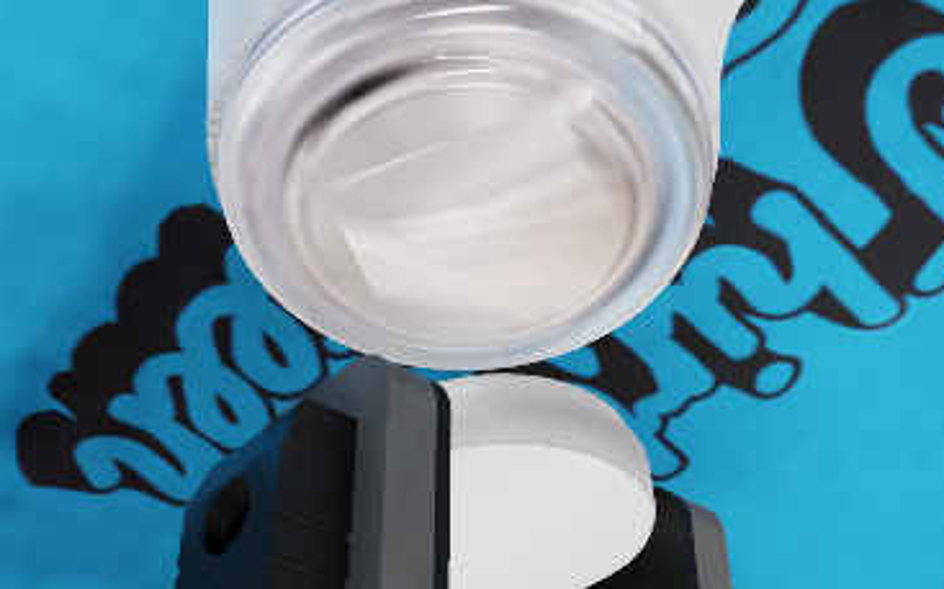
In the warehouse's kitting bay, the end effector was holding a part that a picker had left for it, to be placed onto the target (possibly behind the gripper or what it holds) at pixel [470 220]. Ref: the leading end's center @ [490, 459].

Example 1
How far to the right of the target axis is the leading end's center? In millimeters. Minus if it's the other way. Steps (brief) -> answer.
Leading end at [490, 459], target at [470, 220]
Gap along the axis ≈ 32.4 mm
Pushed straight on, it lands at [479, 240]
Its miss has a component of 8.6 px right
Scale that way ≈ 8.96 px/mm
Offset = 8.6 / 8.96 = 1.0 mm
So: 1.0

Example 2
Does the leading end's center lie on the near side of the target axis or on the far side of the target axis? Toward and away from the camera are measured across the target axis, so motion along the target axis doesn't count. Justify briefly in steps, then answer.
Leading end at [490, 459], target at [470, 220]
Gap along the axis ≈ 32.4 mm
Pushed straight on, it lands at [479, 240]
Its miss has a component of 20.2 px to the far side
Scale that way ≈ 6.89 px/mm
Offset = 20.2 / 6.89 = 2.9 mm
So: Far side

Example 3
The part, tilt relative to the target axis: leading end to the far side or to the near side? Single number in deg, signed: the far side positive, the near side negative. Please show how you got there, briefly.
Leading end at [490, 459]
10 mm back along its center line: [497, 549]
If it were straight, that would be at [495, 543]
The difference has a component of 7.6 px to the far side
At about 6.55 px/mm, that's 7.6 / 6.55 = 1.2 mm
Its back end leans asin(1.2 / 10) = 7° that way, so its leading end points to the near side
So: -7
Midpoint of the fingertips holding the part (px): [492, 533]
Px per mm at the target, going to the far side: 7.0
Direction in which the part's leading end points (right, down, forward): [-0.08, -0.80, 0.59]
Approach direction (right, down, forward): [-0.06, -0.73, 0.68]
